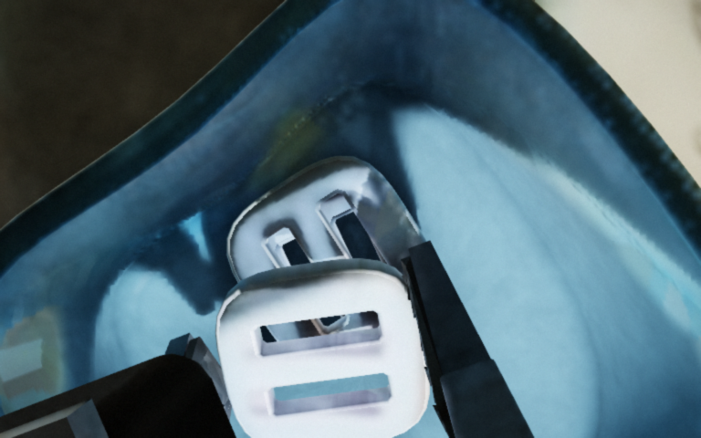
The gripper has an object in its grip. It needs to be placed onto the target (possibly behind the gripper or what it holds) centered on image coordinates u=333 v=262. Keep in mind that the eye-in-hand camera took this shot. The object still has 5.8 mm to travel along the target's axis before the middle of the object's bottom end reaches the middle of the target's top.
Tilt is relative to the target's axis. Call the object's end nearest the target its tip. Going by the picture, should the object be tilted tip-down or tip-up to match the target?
tip-down
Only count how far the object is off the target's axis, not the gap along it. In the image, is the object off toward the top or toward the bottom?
Bottom
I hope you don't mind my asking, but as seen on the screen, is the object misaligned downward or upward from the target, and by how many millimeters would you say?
Downward, 17.1 mm
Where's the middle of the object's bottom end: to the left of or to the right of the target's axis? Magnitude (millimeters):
Left, 1.5 mm
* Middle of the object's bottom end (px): (325, 350)
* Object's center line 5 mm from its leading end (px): (323, 362)
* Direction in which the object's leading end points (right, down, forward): [0.01, -0.29, 0.96]
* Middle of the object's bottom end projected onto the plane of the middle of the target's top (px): (326, 342)
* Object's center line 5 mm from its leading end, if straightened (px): (324, 357)
